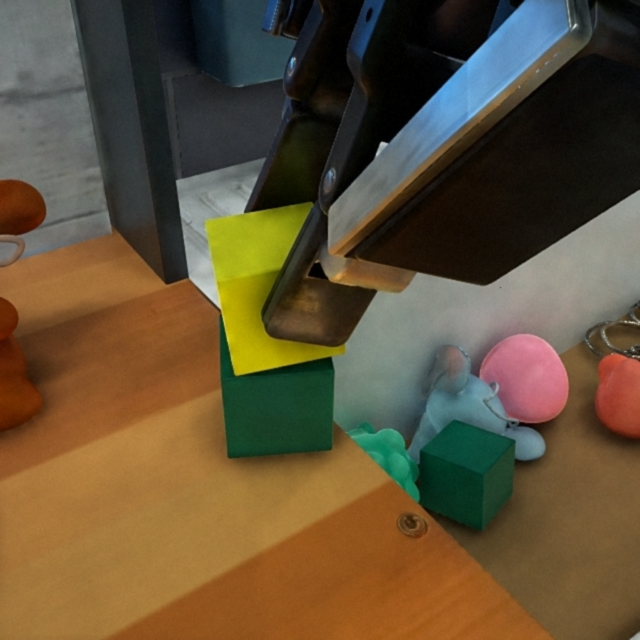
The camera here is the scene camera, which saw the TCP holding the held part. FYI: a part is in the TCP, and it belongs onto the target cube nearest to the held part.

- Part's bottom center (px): (280, 331)
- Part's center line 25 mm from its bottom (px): (270, 252)
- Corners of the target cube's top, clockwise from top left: (218, 312), (321, 306), (335, 370), (219, 379)
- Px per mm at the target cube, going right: 3.7
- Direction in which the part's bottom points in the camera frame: [0.07, 0.79, 0.60]
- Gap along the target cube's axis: 1.9 mm
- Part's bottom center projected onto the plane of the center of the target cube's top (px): (281, 337)
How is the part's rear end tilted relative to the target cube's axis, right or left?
Left
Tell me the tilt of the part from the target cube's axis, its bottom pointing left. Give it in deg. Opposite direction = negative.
-5
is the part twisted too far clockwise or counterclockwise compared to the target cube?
counterclockwise
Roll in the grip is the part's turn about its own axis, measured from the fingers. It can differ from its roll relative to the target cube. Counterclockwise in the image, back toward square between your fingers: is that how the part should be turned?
No
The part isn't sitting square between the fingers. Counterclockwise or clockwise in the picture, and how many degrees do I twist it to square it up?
Clockwise, 3°
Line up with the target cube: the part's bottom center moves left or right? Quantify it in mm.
Left, 1.9 mm
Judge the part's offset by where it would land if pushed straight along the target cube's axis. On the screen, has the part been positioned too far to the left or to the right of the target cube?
It has been positioned too far to the right.
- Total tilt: 5 degrees
